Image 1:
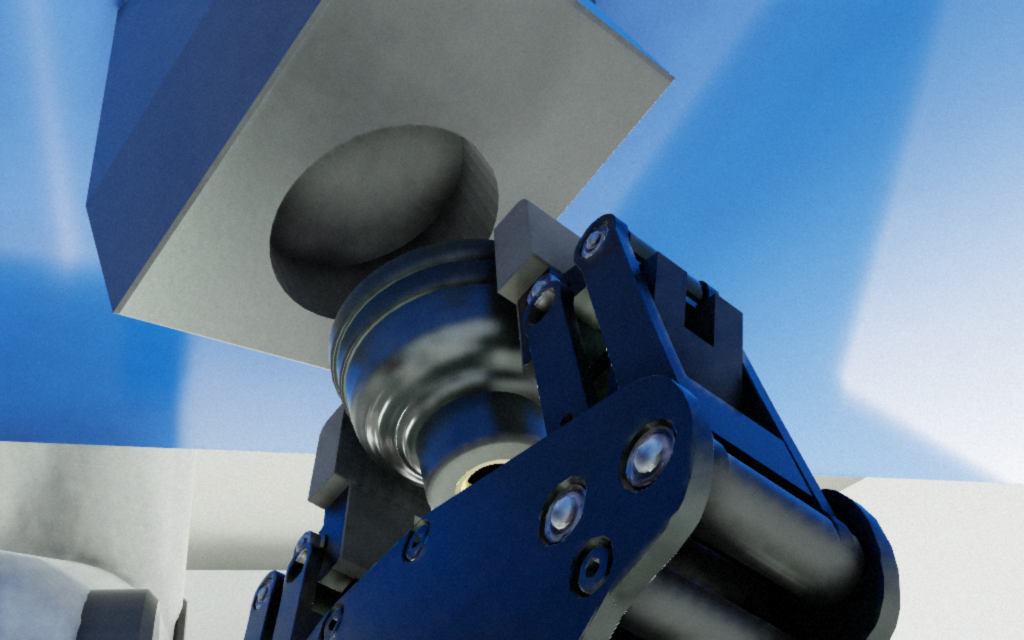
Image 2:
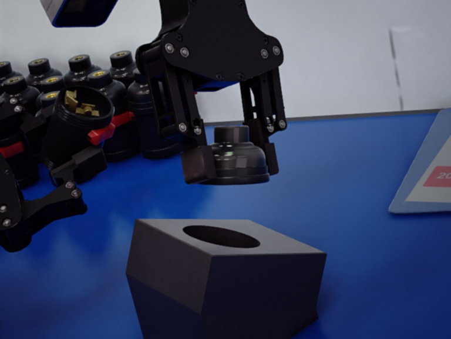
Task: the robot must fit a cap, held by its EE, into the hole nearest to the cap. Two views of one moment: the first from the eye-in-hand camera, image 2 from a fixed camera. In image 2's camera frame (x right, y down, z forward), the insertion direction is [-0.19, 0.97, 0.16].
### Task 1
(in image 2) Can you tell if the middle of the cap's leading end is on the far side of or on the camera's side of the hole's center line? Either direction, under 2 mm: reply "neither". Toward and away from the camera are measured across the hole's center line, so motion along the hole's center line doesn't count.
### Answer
neither

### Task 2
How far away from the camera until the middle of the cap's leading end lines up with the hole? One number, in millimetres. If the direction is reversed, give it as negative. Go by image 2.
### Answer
-0.7

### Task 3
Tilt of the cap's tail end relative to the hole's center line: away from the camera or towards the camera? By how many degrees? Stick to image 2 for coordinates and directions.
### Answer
6° away

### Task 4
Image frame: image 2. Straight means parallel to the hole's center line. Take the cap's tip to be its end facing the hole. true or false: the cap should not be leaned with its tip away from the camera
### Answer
false
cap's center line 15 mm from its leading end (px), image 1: (473, 404)
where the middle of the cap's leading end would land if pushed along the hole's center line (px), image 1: (390, 226)

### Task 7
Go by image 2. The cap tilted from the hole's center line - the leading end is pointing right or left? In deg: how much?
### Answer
12° right

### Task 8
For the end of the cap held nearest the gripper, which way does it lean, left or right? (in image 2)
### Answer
left
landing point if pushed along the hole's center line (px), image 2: (222, 236)
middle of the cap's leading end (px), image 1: (456, 339)
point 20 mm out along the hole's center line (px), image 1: (429, 298)
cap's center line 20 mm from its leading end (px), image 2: (231, 146)
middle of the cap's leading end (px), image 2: (232, 182)
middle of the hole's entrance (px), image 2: (221, 236)
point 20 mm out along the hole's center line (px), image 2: (228, 202)
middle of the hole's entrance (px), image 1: (389, 230)

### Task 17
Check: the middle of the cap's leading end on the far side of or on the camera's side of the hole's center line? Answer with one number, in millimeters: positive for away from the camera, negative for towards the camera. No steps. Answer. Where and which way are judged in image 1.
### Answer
-0.6
